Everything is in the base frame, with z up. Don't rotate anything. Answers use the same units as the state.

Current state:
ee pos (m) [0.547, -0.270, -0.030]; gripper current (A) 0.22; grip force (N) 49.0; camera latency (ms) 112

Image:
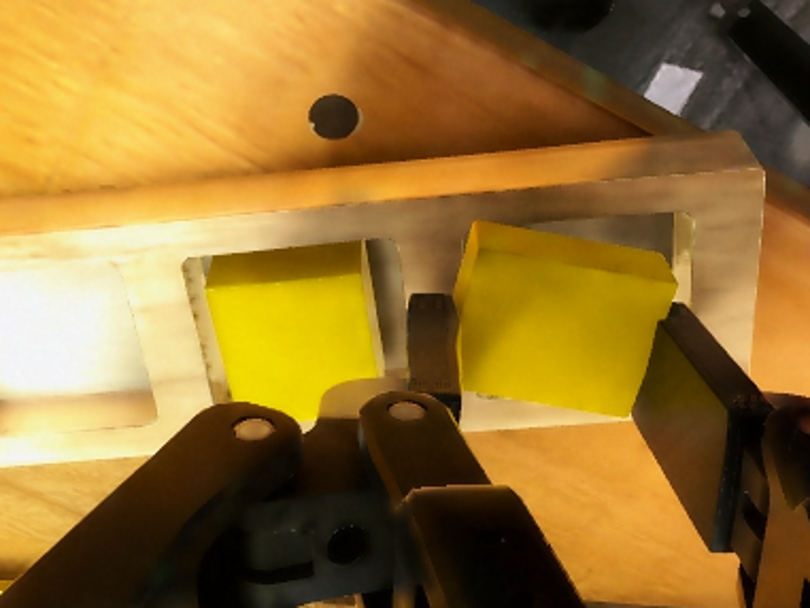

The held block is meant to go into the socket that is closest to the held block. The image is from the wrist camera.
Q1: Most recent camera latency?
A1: 112 ms

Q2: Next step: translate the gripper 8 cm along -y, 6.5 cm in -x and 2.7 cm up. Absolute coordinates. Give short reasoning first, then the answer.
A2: Now at [0.547, -0.270, -0.030]
Move by [-0.065, -0.080, 0.027]
x: 0.547 - 0.065 = 0.482
y: -0.270 - 0.080 = -0.350
z: -0.030 + 0.027 = -0.003
Final answer: [0.482, -0.350, -0.003]

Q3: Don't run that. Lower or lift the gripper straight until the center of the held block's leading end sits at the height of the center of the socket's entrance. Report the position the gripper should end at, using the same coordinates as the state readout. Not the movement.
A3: [0.547, -0.270, -0.040]
